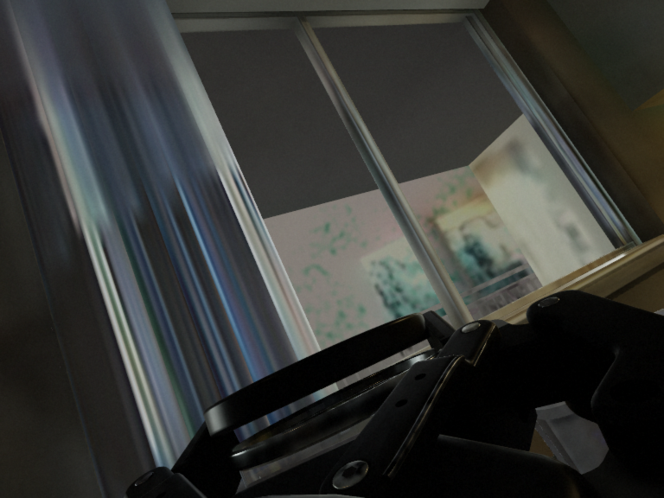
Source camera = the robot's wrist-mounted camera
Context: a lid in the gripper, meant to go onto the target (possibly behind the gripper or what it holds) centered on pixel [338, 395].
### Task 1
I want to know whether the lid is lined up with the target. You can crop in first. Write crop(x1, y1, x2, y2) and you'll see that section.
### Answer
crop(110, 88, 520, 498)
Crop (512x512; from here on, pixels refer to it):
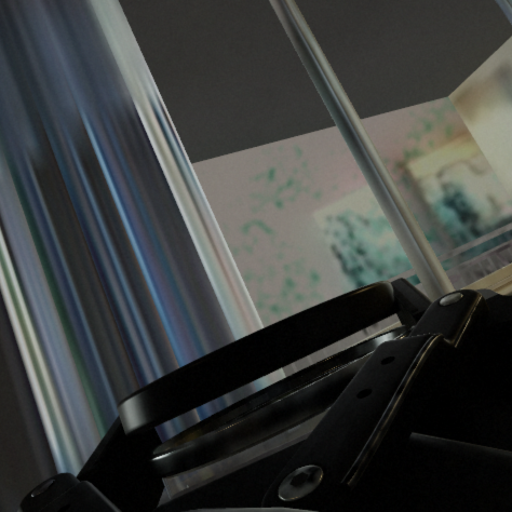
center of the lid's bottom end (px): (270, 371)
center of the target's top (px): (286, 384)
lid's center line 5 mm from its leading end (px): (263, 354)
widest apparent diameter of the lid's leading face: 306 px
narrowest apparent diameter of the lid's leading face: 2 px
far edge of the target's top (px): (282, 378)
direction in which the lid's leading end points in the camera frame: [0.41, 0.87, -0.27]
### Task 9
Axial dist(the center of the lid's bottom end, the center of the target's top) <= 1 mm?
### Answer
no
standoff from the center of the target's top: 4.2 mm
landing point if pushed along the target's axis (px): (277, 386)
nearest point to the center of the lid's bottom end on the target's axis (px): (279, 368)
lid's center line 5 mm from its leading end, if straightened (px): (263, 354)
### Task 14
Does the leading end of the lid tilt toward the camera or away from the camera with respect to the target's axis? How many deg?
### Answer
1 deg toward
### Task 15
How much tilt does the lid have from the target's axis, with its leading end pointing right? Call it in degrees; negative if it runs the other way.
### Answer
-1
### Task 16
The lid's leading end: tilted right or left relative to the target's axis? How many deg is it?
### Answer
1 deg left
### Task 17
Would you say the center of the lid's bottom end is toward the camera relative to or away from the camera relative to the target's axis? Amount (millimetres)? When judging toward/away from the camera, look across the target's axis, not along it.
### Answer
Can't tell exactly from this view: probably between 1.0 mm away and 22.0 mm away. A closer look or another angle would help.
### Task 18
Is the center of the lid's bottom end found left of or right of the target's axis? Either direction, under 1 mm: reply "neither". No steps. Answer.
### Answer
left
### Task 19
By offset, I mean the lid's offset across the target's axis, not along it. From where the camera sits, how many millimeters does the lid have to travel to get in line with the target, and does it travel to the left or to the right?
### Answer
2.3 mm, to the right
